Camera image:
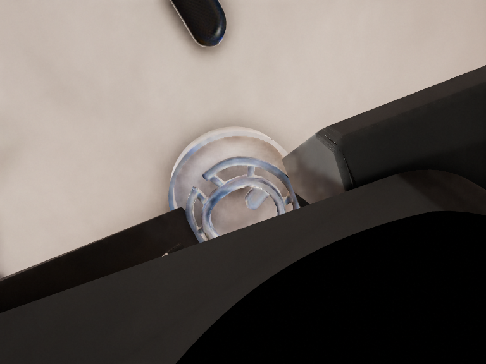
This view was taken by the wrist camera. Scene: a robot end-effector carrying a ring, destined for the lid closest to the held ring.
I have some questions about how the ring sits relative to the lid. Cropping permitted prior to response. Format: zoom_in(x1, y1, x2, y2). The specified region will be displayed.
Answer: zoom_in(110, 70, 360, 320)
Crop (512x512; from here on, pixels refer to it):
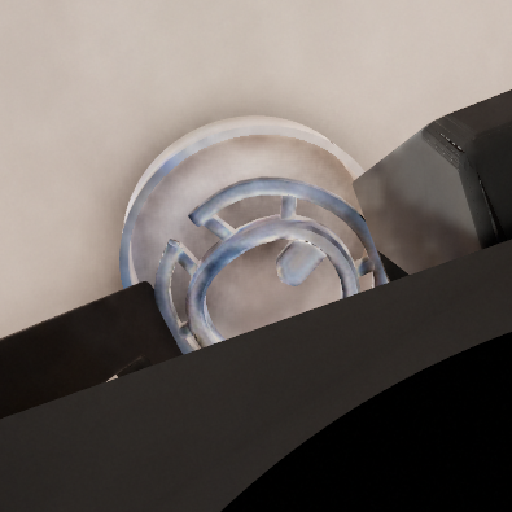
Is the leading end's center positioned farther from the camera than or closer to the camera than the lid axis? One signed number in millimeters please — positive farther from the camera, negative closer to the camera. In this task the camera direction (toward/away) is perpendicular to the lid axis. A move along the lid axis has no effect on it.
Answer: 2.4
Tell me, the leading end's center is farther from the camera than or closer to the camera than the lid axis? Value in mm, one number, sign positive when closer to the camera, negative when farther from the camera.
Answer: -2.4
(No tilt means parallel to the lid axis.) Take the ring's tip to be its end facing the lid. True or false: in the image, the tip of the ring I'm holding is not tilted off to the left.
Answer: True
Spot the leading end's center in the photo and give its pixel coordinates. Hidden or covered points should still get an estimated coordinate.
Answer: [268, 290]
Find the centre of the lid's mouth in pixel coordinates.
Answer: [259, 259]
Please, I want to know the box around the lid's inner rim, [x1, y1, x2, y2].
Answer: [128, 135, 379, 367]
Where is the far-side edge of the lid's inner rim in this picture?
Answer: [297, 357]
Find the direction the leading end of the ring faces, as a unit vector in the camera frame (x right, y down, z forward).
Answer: [-0.01, -0.39, 0.92]
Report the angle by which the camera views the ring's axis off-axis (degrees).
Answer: 28
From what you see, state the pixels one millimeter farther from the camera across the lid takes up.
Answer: 5.1
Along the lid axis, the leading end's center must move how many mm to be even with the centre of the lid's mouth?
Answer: 7.2 mm
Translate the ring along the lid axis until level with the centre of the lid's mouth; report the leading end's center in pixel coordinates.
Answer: [261, 271]
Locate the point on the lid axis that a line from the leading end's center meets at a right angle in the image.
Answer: [266, 278]
